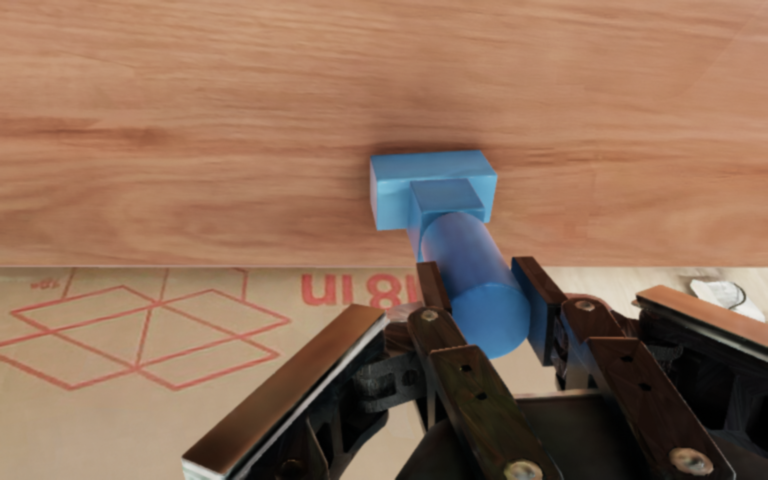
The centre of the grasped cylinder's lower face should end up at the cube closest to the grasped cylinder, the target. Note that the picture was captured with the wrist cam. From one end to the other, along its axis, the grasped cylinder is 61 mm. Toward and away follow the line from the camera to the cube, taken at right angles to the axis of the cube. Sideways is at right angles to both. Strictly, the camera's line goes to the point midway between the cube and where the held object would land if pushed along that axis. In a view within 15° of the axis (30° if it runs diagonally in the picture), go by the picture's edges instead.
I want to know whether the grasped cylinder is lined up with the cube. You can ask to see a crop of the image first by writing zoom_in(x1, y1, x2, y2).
zoom_in(280, 140, 580, 440)
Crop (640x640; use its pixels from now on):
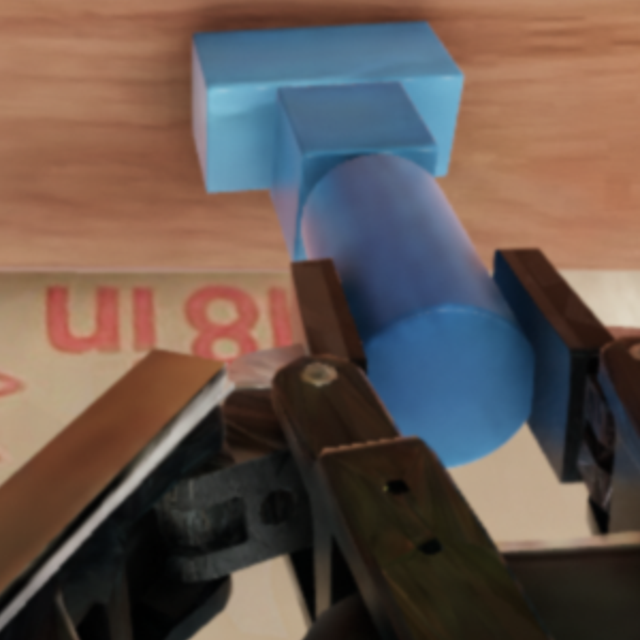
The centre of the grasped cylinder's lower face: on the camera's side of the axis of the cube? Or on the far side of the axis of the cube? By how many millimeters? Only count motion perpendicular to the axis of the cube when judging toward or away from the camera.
2.5 mm to the camera's side
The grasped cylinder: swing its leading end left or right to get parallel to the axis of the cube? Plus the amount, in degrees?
1° left
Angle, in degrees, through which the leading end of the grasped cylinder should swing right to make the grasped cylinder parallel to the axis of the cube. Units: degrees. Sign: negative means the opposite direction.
-1
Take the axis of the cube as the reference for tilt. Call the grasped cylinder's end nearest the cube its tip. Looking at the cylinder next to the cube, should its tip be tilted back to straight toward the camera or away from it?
Its tip should be tilted back toward the camera.
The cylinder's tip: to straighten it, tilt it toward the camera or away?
Toward, by 13°.
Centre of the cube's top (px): (364, 211)
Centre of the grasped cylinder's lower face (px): (373, 221)
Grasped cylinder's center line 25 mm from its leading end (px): (396, 279)
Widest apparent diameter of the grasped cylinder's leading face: 147 px
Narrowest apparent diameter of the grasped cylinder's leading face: 129 px
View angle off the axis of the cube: 40°
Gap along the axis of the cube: 7.0 mm
